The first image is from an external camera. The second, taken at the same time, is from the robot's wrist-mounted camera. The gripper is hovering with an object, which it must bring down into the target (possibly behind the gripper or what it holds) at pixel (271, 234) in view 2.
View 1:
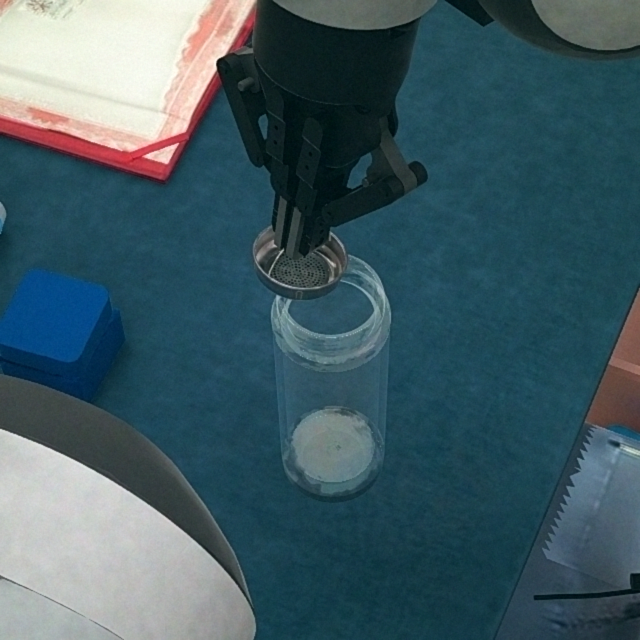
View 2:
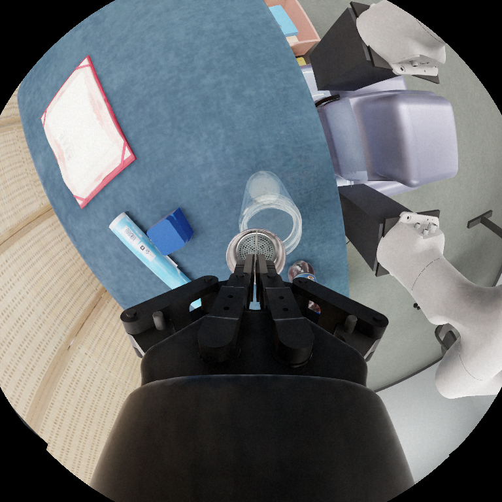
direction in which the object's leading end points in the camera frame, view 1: [-0.13, 0.66, 0.74]
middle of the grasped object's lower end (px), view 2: [256, 251]
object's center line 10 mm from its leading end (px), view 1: [299, 260]
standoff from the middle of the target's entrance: 15.7 mm
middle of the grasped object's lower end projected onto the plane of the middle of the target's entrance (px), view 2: [255, 243]

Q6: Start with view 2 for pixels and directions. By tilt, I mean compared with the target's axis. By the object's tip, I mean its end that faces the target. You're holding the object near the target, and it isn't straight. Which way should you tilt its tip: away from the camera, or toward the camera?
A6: toward
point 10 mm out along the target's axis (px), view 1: [330, 284]

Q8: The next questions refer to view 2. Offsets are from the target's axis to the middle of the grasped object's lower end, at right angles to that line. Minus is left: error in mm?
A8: -16.4 mm

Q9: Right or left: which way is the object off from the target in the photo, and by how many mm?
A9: Left, 16.4 mm

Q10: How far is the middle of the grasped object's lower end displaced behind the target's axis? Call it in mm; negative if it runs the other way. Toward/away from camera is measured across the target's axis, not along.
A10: 8.7

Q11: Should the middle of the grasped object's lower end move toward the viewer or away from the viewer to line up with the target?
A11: toward
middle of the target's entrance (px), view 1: [330, 294]
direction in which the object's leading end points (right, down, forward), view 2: [0.01, -0.34, 0.94]
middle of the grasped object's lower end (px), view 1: [297, 273]
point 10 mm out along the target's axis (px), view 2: [272, 239]
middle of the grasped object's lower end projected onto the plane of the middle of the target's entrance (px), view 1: [297, 289]
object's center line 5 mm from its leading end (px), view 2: [256, 253]
